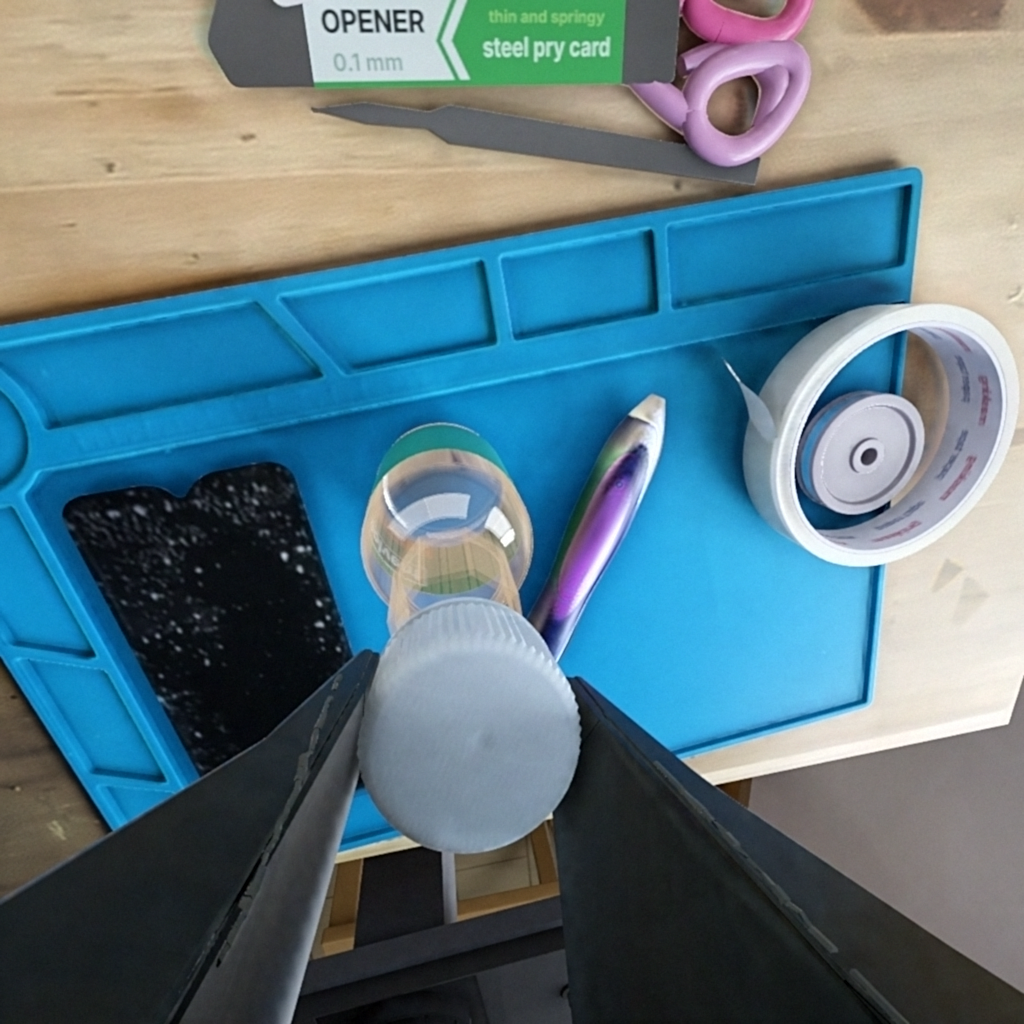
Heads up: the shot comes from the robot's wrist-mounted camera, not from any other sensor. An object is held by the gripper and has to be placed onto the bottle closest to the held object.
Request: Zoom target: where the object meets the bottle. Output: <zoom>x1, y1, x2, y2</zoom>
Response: <zoom>220, 520, 610, 910</zoom>
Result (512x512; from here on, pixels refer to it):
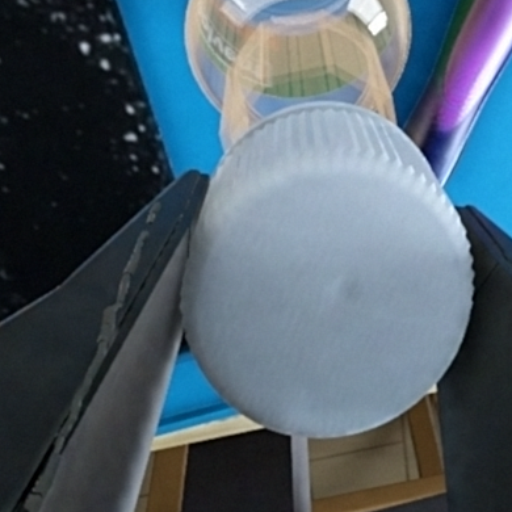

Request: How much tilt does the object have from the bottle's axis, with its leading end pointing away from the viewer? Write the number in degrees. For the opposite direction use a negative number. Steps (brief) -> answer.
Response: If it were straight, the object would be seen about 38° from end-on
It's seen about 21° from end-on
Its rear end leans 38 - 21 = 17° toward the viewer, so its leading end points away from the viewer
So: 17

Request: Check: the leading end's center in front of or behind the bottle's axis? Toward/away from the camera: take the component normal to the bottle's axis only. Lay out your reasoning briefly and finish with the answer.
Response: Leading end at (322, 215), bottle at (313, 146)
Gap along the axis ≈ 7.8 mm
Pushed straight on, it lands at (318, 181)
Its miss has a component of 35.6 px away from the viewer
Scale that way ≈ 5.81 px/mm
Offset = 35.6 / 5.81 = 6.1 mm
So: Behind

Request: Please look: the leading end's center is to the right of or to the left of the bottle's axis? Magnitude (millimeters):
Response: 0.1 mm right
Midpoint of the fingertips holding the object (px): (335, 177)
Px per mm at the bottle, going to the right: 7.0
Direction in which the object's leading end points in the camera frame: [-0.13, -0.05, 0.99]
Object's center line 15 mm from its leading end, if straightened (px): (331, 298)
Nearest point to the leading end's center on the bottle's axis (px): (316, 178)
